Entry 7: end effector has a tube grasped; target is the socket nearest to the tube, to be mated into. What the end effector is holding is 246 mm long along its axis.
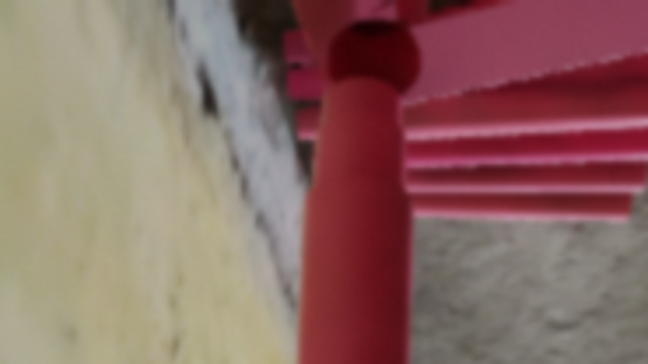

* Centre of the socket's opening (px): (374, 63)
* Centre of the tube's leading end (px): (361, 104)
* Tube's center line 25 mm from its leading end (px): (358, 208)
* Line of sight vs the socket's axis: 40°
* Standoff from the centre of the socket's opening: 7 mm
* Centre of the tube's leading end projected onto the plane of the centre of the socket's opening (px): (362, 80)
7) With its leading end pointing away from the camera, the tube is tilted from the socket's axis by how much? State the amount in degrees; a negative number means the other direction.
-13
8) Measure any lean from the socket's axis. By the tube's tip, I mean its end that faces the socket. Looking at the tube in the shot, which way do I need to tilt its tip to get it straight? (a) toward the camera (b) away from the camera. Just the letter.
b
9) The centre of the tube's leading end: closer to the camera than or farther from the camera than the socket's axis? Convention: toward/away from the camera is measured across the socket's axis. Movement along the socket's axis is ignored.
Farther
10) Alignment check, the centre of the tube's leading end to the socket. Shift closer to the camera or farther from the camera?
Closer
